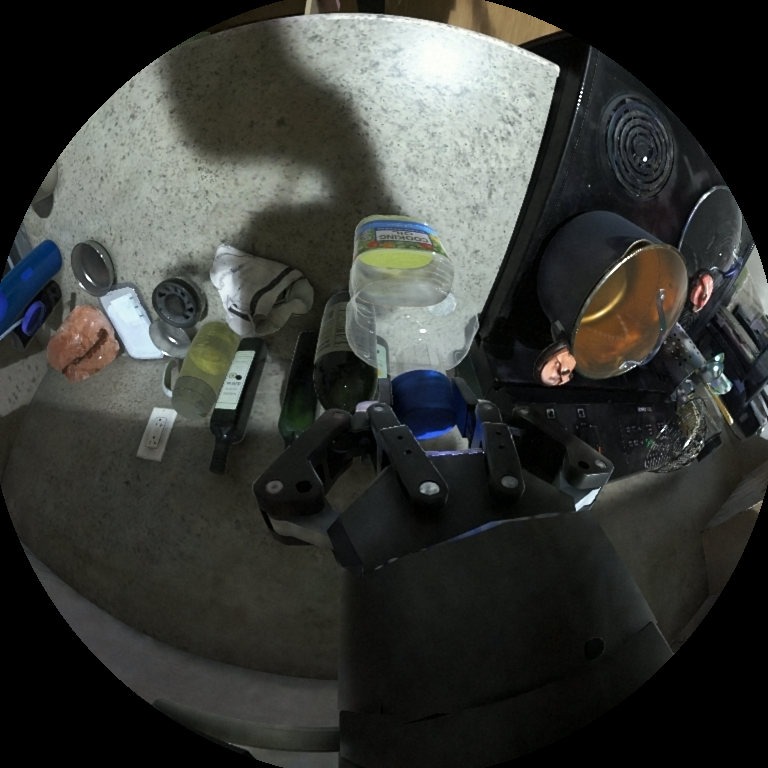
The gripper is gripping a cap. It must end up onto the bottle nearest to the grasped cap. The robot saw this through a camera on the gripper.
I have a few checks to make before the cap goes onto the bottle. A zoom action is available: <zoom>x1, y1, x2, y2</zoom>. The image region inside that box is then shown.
<zoom>330, 310, 460, 440</zoom>
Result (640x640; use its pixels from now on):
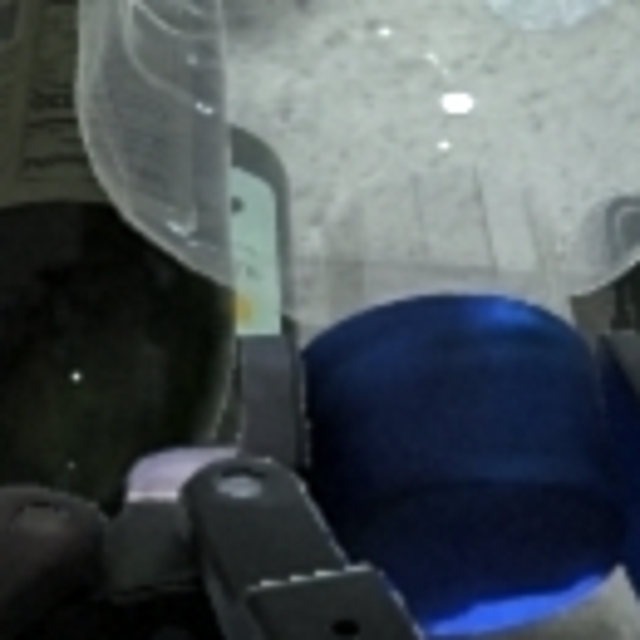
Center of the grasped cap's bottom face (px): (437, 388)
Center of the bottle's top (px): (453, 359)
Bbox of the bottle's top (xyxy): [330, 277, 575, 431]
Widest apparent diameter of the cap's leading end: 320 px
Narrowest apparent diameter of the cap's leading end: 179 px
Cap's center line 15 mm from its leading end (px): (449, 487)
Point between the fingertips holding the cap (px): (439, 404)
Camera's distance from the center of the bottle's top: 19.5 cm
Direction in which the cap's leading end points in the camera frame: [-0.03, -0.81, 0.58]
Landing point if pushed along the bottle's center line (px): (425, 303)
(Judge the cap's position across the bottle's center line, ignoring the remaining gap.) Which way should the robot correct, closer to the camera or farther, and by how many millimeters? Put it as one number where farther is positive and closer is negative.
+13.5 mm
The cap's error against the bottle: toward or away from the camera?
Toward
